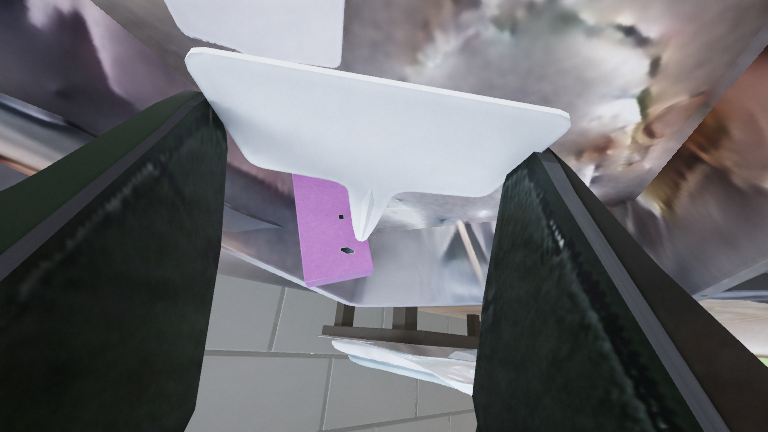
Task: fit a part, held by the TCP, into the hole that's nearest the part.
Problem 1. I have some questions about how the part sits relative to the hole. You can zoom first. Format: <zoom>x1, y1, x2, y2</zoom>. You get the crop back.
<zoom>310, 190, 410, 290</zoom>
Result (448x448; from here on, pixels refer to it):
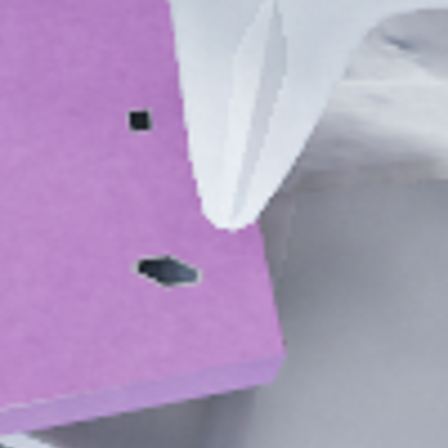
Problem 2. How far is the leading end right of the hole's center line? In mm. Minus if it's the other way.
6.2
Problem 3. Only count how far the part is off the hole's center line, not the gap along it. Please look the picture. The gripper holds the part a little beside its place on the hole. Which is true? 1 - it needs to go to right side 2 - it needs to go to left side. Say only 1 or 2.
2
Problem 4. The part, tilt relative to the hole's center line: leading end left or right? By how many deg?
0 deg
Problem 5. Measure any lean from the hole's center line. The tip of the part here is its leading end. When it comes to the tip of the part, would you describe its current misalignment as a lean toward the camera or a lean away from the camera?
Away
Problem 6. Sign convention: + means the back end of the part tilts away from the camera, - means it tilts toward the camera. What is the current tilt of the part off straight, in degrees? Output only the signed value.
-4
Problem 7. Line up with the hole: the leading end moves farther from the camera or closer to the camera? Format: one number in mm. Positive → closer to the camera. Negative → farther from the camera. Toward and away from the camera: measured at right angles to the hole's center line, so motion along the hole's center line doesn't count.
-0.5
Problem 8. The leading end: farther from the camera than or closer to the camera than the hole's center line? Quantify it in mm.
closer, 0.5 mm
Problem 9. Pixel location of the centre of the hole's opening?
(167, 271)
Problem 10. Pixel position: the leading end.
(227, 224)
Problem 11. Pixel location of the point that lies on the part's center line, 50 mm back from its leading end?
(262, 54)
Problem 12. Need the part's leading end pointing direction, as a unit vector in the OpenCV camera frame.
[-0.13, 0.33, 0.94]
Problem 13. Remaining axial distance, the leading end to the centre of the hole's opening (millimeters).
23.3 mm
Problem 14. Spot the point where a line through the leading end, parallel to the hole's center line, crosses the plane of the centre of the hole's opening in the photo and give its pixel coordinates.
(215, 281)
